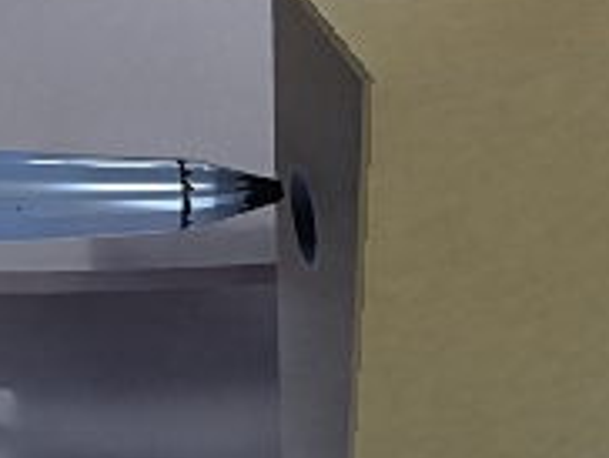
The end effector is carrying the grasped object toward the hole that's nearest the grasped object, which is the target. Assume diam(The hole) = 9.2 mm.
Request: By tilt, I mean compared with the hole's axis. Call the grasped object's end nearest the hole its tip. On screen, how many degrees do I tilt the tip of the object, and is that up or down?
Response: 5.1°, up

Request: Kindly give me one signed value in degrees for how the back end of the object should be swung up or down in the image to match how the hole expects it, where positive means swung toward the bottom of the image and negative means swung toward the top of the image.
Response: +5.1°
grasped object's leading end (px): (280, 190)
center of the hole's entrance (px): (302, 217)
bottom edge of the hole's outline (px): (310, 264)
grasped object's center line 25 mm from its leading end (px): (23, 196)
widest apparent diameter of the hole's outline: 96 px
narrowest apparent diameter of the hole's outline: 21 px
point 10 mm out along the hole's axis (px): (200, 232)
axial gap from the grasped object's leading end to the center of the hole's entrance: 1.3 mm
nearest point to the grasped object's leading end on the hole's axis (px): (289, 219)
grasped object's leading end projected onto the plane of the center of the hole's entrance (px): (292, 188)
